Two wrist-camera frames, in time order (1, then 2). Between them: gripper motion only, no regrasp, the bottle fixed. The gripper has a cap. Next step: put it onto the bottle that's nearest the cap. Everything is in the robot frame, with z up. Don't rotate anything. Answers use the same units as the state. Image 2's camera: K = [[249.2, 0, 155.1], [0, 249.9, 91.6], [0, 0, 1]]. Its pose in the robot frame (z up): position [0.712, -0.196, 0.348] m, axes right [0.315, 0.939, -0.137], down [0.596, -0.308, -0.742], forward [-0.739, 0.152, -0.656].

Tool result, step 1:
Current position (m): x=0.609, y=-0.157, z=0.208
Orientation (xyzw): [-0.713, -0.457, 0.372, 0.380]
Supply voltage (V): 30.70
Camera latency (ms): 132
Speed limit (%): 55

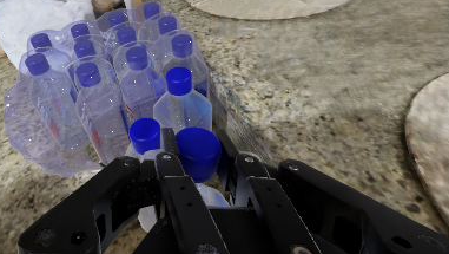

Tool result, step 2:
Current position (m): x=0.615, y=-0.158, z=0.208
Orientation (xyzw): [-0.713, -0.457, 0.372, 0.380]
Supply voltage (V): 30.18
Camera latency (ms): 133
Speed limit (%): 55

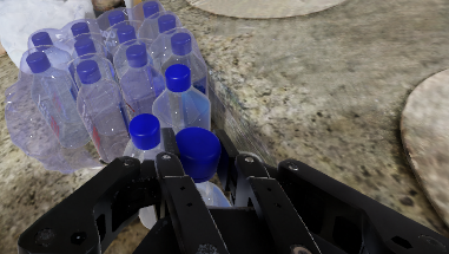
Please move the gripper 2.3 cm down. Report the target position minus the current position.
x=0.000, y=0.000, z=-0.023
